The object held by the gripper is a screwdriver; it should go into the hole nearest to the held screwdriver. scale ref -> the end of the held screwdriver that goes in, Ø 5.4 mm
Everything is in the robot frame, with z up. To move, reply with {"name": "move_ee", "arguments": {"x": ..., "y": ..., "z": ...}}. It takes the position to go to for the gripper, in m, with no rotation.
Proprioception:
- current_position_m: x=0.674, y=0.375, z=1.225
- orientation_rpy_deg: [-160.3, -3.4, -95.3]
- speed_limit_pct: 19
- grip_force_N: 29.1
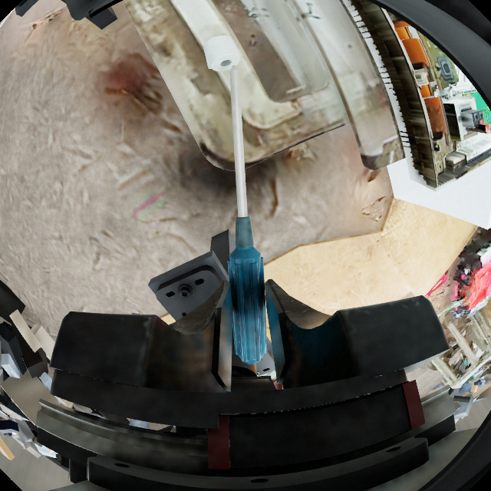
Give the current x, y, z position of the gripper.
x=0.674, y=0.375, z=1.225

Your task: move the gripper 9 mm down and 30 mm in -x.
{"name": "move_ee", "arguments": {"x": 0.644, "y": 0.375, "z": 1.216}}
